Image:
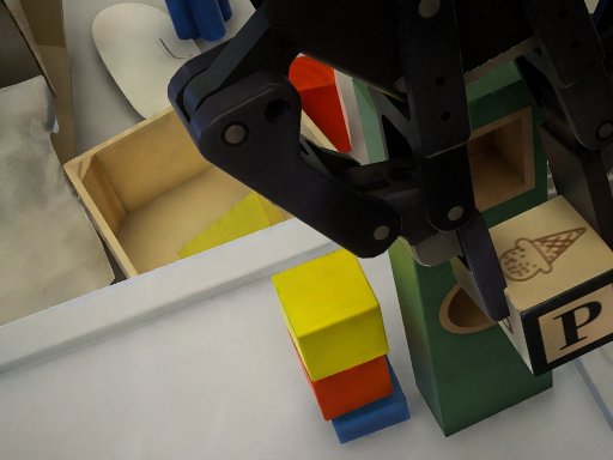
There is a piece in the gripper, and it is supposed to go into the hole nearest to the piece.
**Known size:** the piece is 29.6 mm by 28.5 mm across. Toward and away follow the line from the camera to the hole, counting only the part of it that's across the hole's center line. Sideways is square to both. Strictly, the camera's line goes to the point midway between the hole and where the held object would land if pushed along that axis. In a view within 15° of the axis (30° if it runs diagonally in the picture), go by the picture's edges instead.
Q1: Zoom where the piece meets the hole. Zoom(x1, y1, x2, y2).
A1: zoom(293, 40, 613, 360)
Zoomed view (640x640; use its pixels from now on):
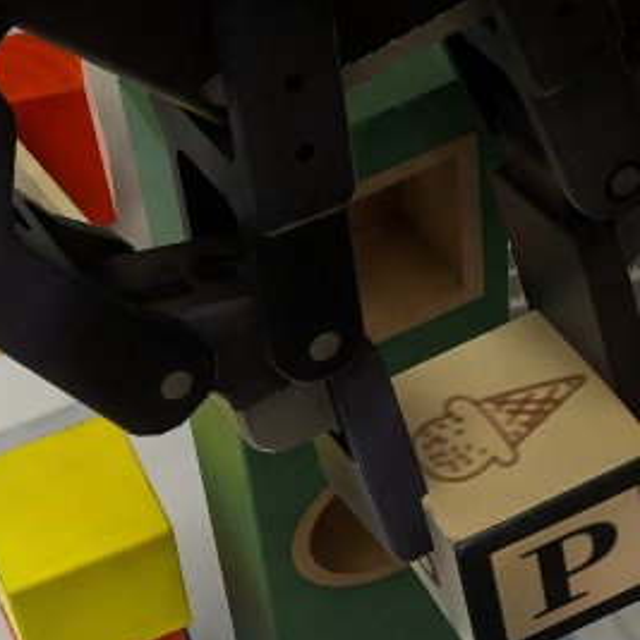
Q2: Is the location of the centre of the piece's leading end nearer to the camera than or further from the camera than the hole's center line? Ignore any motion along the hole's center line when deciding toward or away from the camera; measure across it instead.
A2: further
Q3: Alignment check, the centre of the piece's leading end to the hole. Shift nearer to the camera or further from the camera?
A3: nearer
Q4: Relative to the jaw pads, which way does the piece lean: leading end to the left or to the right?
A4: right
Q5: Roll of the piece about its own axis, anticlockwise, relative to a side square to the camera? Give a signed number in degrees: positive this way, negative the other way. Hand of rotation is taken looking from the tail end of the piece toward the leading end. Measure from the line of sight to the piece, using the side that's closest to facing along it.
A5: -16
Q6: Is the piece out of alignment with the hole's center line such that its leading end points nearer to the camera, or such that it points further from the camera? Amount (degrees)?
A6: further, 6°
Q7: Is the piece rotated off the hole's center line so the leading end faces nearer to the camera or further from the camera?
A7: further
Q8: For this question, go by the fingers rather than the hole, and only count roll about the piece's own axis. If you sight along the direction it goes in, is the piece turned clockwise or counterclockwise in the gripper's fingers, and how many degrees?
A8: Clockwise, 2 degrees
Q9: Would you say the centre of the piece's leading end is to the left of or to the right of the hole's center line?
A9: left
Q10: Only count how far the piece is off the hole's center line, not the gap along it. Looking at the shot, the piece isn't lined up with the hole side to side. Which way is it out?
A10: Left
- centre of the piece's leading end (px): (459, 415)
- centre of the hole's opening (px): (365, 267)
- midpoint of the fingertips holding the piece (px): (496, 455)
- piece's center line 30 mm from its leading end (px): (566, 562)
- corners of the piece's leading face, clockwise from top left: (347, 394), (543, 302), (563, 436), (379, 522)
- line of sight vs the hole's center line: 53°
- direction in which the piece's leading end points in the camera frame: [-0.33, -0.63, 0.70]
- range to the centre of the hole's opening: 33.7 cm
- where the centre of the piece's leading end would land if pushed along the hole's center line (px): (362, 281)
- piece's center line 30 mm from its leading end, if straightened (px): (572, 574)
